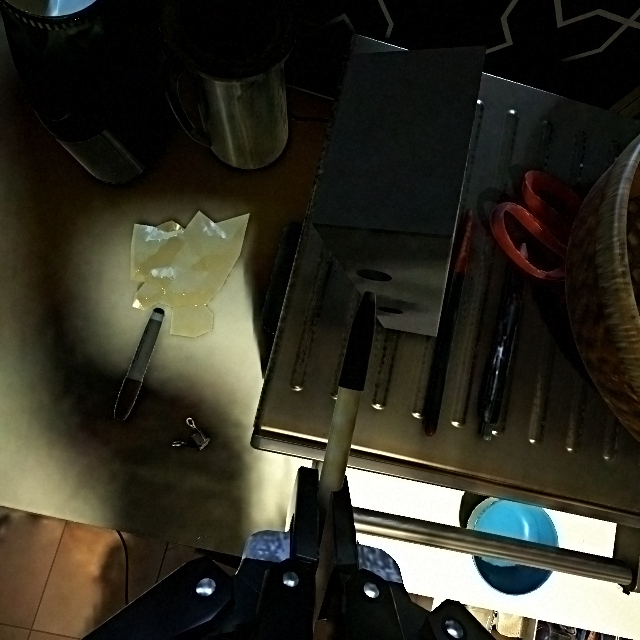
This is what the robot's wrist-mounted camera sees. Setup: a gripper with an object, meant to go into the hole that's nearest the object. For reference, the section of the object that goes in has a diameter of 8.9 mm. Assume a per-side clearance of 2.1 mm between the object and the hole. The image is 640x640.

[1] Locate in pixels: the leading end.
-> (370, 292)

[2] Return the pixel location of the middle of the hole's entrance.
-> (373, 275)

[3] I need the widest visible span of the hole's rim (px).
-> 37 px

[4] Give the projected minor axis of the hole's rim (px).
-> 10 px

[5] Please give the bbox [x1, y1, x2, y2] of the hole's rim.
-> [355, 269, 391, 281]

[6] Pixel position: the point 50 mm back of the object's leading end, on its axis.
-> (340, 435)

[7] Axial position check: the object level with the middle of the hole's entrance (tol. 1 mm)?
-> No

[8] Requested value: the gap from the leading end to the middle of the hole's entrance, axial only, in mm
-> 6.7 mm

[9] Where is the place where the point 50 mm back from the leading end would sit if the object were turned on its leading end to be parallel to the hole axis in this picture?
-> (340, 436)

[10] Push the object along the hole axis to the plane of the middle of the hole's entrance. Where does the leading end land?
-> (374, 274)
